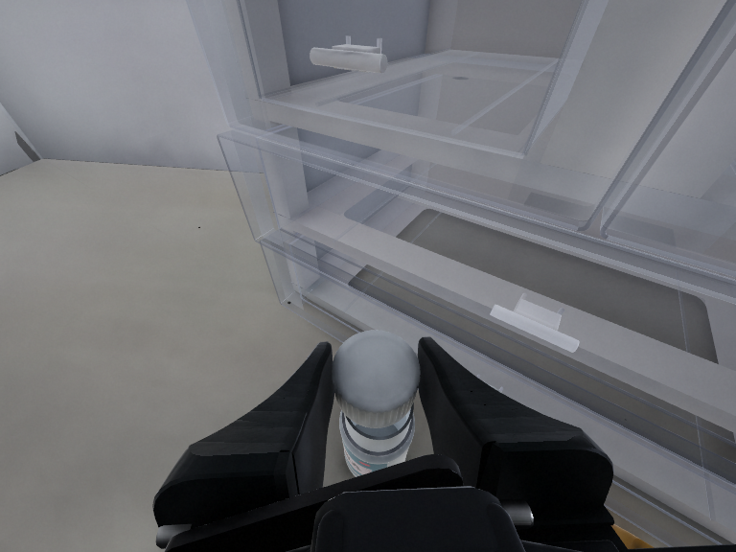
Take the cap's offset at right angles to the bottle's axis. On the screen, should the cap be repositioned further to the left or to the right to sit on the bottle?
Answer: It should be repositioned further to the right.

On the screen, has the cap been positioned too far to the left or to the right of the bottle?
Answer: It has been positioned too far to the left.

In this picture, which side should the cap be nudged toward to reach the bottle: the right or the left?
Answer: It should be nudged toward the right.

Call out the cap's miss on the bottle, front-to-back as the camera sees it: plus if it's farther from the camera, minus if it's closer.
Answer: +5.6 mm

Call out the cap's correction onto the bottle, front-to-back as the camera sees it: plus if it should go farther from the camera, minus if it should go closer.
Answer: -5.6 mm

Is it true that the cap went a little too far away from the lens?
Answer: Yes
